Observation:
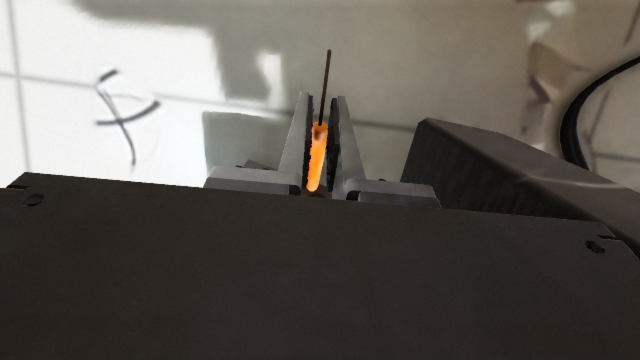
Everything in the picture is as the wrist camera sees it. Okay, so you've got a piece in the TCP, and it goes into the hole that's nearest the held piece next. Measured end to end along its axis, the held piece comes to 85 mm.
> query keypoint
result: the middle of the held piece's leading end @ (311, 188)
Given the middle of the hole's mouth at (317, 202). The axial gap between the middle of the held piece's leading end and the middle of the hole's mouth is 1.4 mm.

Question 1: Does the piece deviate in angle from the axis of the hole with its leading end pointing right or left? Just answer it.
Right
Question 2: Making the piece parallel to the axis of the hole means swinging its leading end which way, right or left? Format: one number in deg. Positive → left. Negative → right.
4
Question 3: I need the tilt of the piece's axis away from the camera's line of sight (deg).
42°
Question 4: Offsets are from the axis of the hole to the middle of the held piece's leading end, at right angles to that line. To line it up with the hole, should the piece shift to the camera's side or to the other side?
the camera's side
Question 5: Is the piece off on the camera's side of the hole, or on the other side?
the other side
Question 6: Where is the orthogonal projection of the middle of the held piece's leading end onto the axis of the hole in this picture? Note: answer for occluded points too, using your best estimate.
(318, 200)
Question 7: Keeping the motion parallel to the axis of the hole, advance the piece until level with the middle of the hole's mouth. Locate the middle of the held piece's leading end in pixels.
(311, 189)
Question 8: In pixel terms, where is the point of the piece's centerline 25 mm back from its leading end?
(315, 156)
